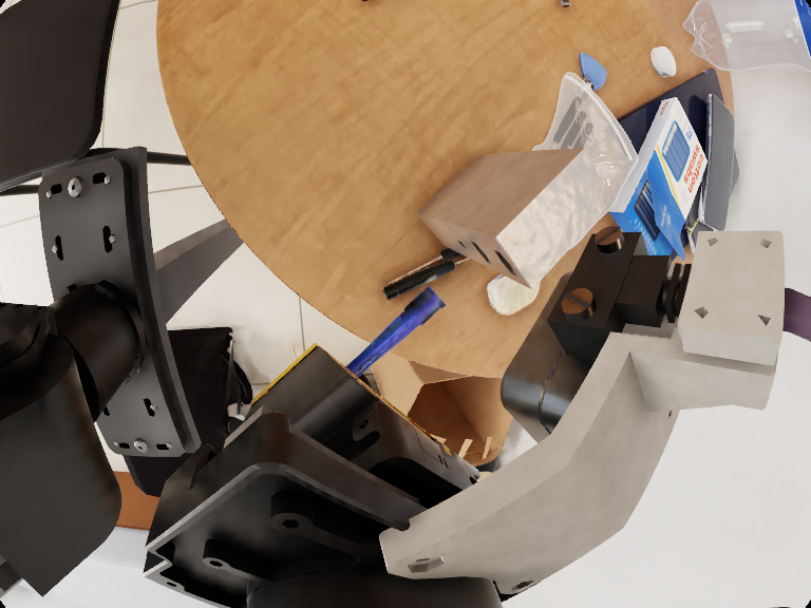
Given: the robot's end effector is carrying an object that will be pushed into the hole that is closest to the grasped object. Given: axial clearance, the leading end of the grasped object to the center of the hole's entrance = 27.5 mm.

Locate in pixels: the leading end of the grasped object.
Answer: (437, 295)
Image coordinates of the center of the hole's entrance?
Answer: (481, 252)
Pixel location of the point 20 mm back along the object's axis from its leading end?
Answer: (401, 327)
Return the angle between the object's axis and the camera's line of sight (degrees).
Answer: 87
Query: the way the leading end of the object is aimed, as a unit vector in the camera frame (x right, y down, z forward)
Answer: [0.74, -0.68, -0.03]
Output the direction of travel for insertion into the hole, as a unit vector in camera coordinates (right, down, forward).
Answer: [0.71, -0.70, -0.04]
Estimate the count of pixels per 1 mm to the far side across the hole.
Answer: 0.5
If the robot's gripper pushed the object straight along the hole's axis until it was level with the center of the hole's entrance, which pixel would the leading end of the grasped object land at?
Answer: (483, 249)
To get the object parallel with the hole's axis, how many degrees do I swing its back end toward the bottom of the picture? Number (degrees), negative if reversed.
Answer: 2
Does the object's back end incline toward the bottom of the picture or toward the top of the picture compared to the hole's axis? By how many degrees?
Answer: 2 deg up
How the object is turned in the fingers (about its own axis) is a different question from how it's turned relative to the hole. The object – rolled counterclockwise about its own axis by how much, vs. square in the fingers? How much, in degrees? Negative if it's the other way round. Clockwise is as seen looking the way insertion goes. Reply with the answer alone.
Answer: 0
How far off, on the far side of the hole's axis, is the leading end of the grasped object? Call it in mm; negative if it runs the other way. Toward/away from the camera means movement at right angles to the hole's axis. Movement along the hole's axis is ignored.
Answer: -7
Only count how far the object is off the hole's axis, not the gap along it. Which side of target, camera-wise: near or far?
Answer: Near.
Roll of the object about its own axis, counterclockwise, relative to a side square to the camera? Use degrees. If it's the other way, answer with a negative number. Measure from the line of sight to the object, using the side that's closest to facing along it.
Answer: -28
